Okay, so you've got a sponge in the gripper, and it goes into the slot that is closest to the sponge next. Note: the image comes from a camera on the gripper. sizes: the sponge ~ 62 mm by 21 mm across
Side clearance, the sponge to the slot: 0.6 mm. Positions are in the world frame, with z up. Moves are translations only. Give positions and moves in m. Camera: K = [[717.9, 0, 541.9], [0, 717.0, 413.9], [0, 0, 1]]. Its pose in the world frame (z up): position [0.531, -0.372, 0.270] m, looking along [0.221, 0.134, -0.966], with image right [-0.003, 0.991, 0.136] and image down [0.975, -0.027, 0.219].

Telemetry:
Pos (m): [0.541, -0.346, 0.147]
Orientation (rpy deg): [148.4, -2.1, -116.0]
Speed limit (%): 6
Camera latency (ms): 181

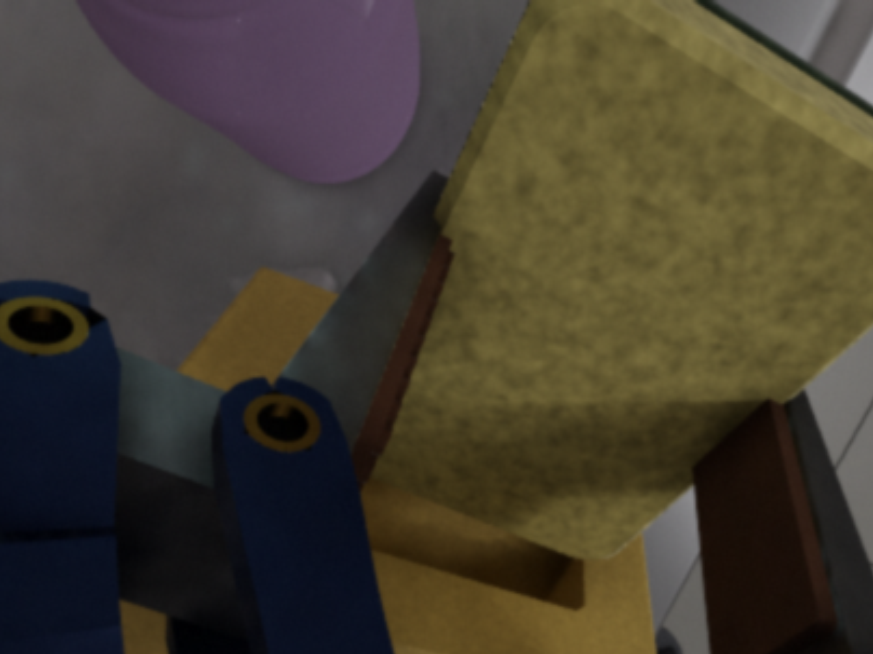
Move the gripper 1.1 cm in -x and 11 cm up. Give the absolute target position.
[0.530, -0.346, 0.257]
